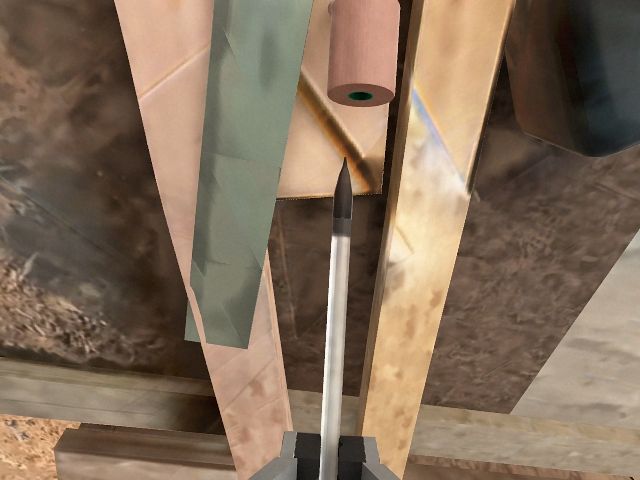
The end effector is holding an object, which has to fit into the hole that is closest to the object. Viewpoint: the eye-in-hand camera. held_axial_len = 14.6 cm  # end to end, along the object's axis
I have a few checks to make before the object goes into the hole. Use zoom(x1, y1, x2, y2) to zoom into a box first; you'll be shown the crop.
zoom(250, 60, 430, 240)
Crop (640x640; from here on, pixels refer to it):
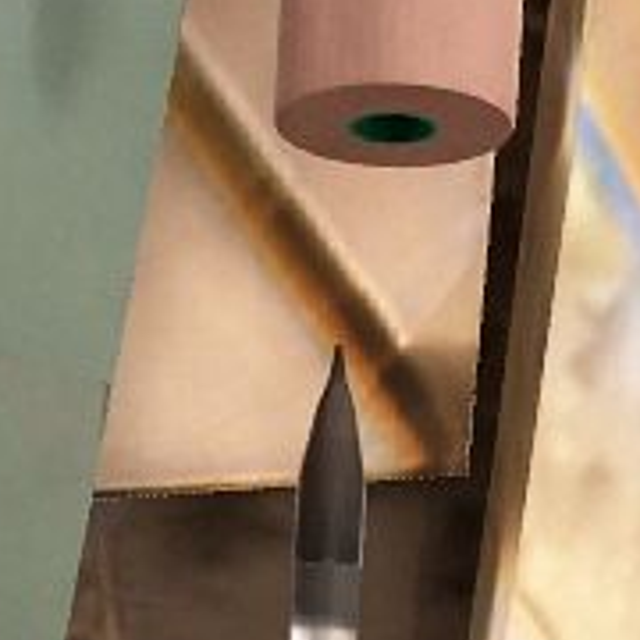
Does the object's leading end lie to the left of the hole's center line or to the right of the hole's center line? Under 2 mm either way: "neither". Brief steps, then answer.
Leading end at [339, 345], hole at [392, 128]
Gap along the axis ≈ 23.3 mm
Pushed straight in, it lands at [351, 138]
Its miss has a component of 41.1 px to the left
Scale that way ≈ 9.03 px/mm
Offset = 41.1 / 9.03 = 4.6 mm
So: left
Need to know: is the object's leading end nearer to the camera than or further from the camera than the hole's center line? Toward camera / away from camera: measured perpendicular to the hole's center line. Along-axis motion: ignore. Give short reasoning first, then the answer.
Leading end at [339, 345], hole at [392, 128]
Gap along the axis ≈ 23.3 mm
Pushed straight in, it lands at [351, 138]
Its miss has a component of 10.6 px further from the camera
Scale that way ≈ 3.16 px/mm
Offset = 10.6 / 3.16 = 3.4 mm
So: further
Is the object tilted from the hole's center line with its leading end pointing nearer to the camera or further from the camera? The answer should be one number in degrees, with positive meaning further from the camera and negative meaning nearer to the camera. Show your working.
If it were straight, the object would be seen about 79° from end-on
It's seen about 75° from end-on
Its rear end leans 79 - 75 = 4° nearer to the camera, so its leading end points further from the camera
So: +4
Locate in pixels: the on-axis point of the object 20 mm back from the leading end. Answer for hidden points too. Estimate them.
[329, 522]
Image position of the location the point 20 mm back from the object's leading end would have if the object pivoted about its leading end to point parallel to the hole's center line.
[328, 523]
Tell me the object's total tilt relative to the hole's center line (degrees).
3 degrees
